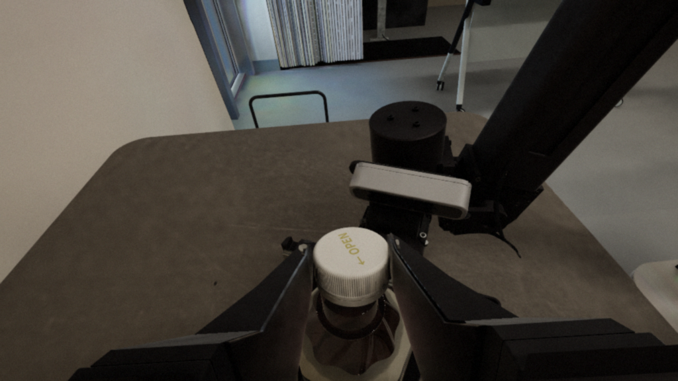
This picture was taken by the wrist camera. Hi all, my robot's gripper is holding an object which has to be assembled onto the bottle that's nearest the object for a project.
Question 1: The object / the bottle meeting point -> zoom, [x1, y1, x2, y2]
[280, 220, 390, 330]
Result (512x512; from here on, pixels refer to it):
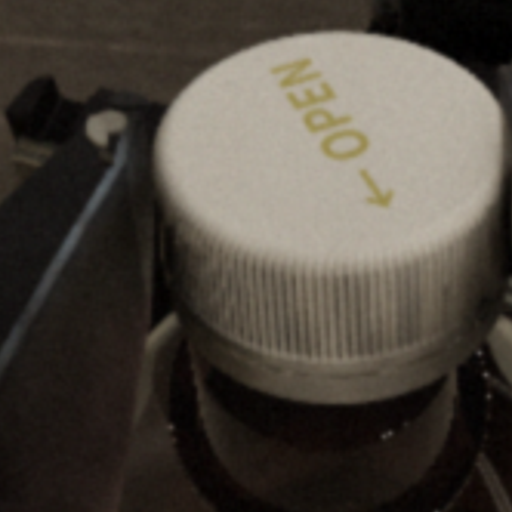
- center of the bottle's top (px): [322, 316]
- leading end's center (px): [337, 265]
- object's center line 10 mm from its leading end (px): [333, 178]
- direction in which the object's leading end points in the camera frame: [0.06, 0.87, 0.48]
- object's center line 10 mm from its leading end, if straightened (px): [335, 201]
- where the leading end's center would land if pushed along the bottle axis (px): [339, 297]
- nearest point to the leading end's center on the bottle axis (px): [320, 284]
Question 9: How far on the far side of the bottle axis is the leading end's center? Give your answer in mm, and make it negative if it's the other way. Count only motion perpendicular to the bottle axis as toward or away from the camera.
1.8
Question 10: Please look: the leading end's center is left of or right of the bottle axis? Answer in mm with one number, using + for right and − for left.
1.6
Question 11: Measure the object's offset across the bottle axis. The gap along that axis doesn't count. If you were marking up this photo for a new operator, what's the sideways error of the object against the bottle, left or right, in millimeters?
Right, 1.6 mm
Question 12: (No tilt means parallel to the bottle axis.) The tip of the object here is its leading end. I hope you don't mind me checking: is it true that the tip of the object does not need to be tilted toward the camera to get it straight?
Yes
